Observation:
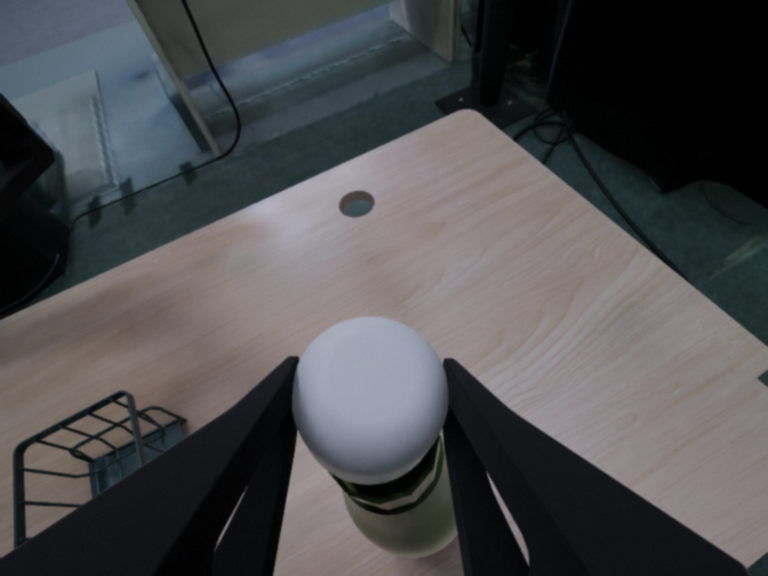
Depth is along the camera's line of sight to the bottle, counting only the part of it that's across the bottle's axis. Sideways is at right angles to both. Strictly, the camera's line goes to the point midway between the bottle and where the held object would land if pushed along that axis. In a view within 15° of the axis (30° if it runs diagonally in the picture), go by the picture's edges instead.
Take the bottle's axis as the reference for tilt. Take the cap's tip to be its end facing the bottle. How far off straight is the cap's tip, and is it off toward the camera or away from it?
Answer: 5°, away from the camera

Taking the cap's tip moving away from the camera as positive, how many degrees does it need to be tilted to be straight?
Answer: -5°

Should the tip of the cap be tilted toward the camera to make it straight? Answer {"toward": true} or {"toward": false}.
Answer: {"toward": true}

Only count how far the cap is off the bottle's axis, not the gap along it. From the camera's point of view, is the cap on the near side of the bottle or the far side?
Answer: The far side.

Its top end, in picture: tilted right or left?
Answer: right

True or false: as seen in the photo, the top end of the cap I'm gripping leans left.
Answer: False

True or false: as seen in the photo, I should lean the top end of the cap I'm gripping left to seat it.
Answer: True
